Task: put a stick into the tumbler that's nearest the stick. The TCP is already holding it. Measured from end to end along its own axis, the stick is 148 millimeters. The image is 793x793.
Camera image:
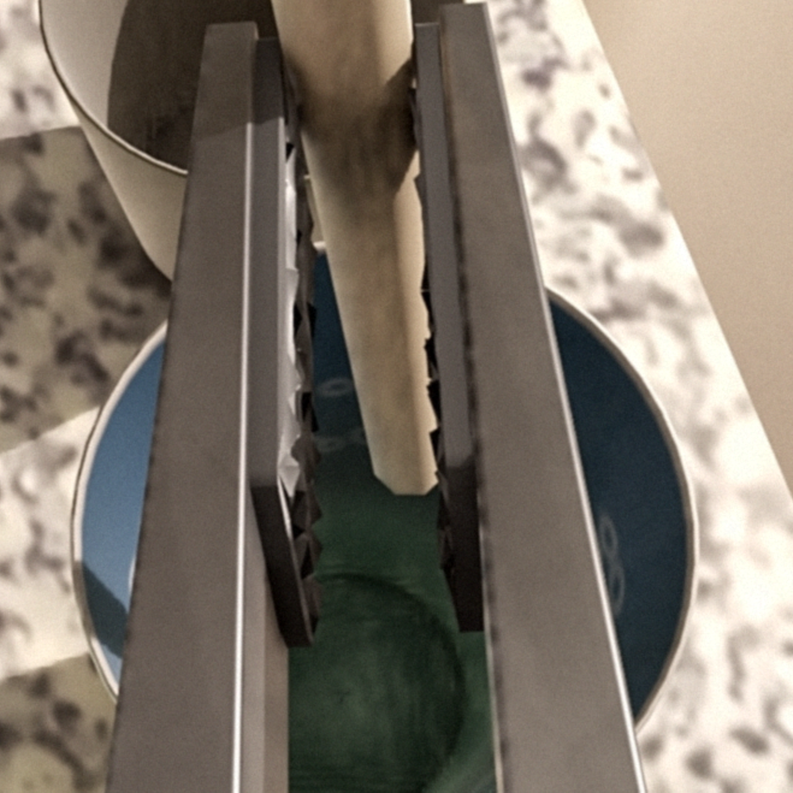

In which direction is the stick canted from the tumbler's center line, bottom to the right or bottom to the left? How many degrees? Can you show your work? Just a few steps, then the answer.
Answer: Bottom at [410, 459]
50 mm back along its center line: [392, 340]
If it were straight, that would be at [443, 336]
The difference has a component of 48.2 px to the left
At about 8.44 px/mm, that's 48.2 / 8.44 = 5.7 mm
Its top leans asin(5.7 / 50) = 7° that way, so its bottom points to the right
=> 7° right

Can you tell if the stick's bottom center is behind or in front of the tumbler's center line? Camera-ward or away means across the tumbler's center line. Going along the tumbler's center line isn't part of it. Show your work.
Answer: Bottom at [410, 459], tumbler at [387, 523]
Gap along the axis ≈ 1.7 mm
Pushed straight in, it lands at [409, 463]
Its miss has a component of 63.5 px away from the viewer
Scale that way ≈ 6.75 px/mm
Offset = 63.5 / 6.75 = 9.4 mm
=> Behind

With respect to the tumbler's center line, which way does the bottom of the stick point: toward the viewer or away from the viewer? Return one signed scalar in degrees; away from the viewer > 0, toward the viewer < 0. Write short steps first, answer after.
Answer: Bottom at [410, 459]
50 mm back along its center line: [392, 340]
If it were straight, that would be at [443, 336]
The difference has a component of 15.4 px toward the viewer
At about 7.88 px/mm, that's 15.4 / 7.88 = 2.0 mm
Its top leans asin(2.0 / 50) = 2° that way, so its bottom points away from the viewer
=> +2

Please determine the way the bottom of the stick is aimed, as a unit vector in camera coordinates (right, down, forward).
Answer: [0.05, 0.41, 0.91]

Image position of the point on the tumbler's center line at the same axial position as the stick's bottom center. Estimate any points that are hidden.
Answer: [388, 520]
